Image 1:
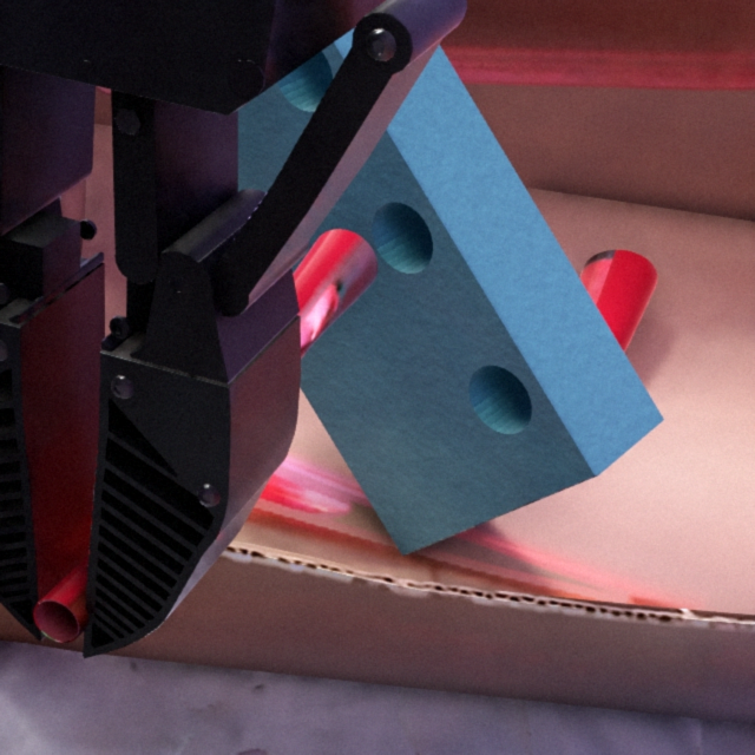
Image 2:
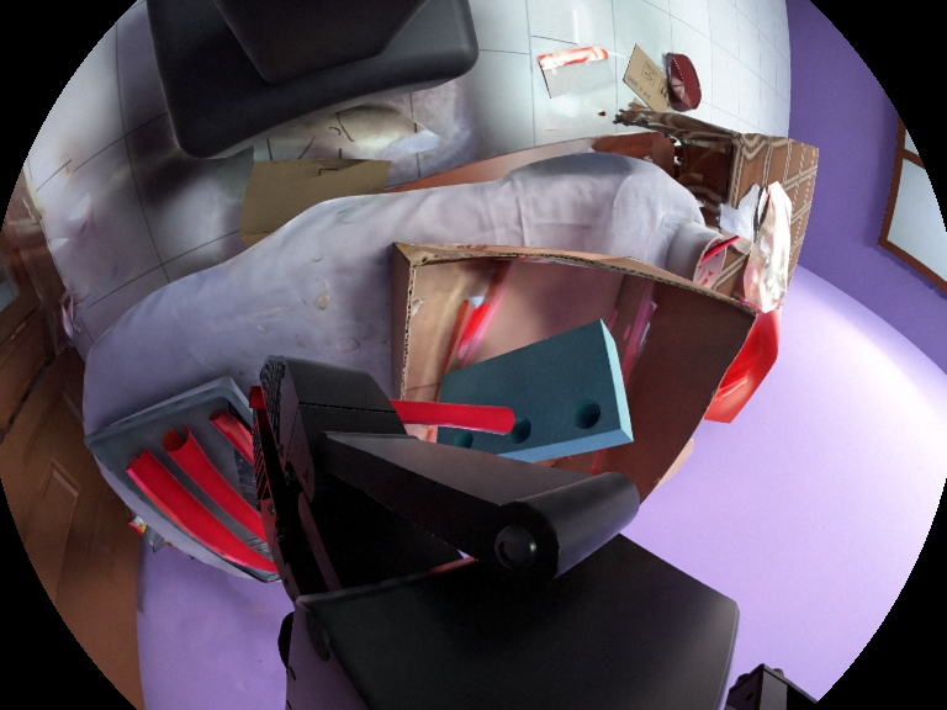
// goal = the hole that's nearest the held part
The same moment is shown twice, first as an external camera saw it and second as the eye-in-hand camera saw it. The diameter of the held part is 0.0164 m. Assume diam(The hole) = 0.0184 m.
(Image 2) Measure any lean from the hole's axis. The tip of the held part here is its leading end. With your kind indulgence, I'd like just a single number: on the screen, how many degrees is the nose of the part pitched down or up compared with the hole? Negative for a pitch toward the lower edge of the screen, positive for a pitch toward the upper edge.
+18°
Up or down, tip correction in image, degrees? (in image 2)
Down 18°
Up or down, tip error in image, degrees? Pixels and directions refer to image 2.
Up 18°
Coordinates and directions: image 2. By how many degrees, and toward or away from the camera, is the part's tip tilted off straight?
4 degrees, toward the camera.
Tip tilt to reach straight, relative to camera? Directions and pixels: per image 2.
4° away from the camera.
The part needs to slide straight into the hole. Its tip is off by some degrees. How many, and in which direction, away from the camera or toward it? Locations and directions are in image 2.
4 degrees, toward the camera.
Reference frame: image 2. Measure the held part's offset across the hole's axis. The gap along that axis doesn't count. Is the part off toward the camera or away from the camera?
toward the camera
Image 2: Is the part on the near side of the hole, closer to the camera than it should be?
Yes
